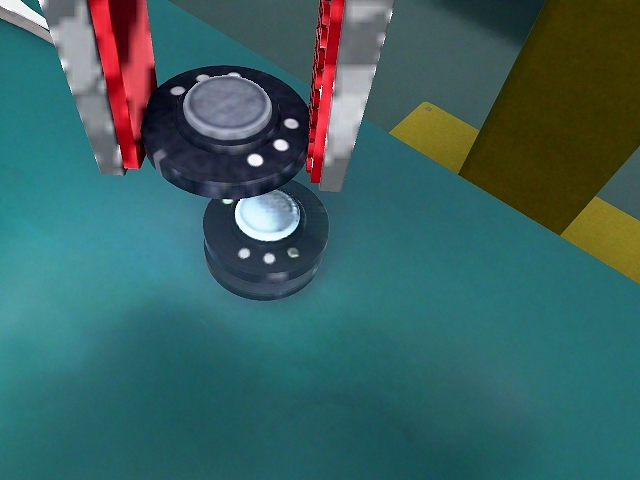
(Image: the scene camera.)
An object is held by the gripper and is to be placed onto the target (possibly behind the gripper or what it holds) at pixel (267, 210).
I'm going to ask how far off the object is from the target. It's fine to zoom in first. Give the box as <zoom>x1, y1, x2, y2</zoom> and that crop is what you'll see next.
<zoom>100, 60, 380, 340</zoom>
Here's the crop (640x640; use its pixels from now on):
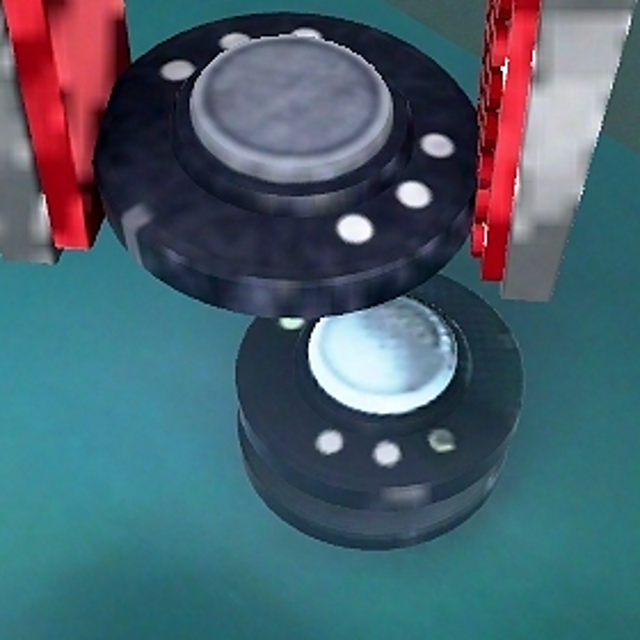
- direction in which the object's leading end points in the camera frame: [-0.13, 0.55, 0.83]
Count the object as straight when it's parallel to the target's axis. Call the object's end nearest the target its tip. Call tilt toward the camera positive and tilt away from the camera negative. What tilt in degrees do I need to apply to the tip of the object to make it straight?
+2°
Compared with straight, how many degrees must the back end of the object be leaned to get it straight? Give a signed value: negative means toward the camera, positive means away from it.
+2°
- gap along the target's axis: 30.1 mm
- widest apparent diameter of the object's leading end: 381 px
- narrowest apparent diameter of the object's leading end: 270 px
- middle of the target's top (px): (383, 344)
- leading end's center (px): (296, 175)
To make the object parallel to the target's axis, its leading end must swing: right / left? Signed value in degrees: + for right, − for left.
0
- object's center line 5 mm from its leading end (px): (294, 136)
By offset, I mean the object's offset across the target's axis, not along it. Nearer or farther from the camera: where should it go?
farther
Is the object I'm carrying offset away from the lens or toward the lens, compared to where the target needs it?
It's offset toward the lens.
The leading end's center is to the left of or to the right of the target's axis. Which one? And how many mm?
9.4 mm left
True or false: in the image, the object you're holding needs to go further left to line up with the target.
False
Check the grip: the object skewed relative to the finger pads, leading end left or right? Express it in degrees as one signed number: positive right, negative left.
-1
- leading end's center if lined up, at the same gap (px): (392, 155)
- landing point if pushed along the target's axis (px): (305, 364)
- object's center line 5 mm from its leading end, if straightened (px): (294, 134)
